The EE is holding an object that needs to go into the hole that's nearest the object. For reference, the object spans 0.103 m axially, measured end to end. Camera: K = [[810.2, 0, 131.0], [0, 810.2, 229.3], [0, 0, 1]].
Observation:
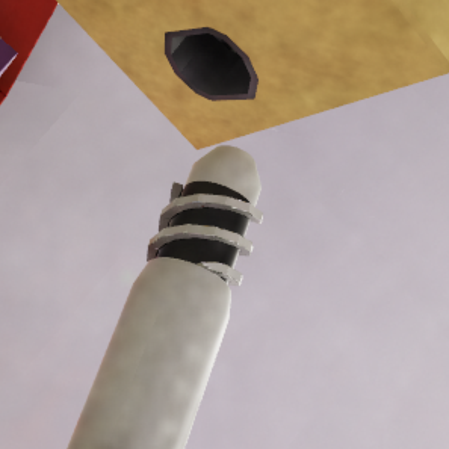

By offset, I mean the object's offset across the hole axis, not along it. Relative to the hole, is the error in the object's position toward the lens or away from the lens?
Toward the lens
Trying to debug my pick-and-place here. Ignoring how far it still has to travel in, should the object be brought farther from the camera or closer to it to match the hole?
Farther
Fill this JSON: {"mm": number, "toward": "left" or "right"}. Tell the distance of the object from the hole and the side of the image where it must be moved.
{"mm": 11.8, "toward": "left"}
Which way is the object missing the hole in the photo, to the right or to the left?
It's missing it to the right.
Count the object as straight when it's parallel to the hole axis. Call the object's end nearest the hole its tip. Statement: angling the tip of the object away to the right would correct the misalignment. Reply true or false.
true
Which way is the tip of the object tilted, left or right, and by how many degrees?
Left, 13 degrees
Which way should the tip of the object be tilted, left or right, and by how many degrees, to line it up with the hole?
Right, 13 degrees
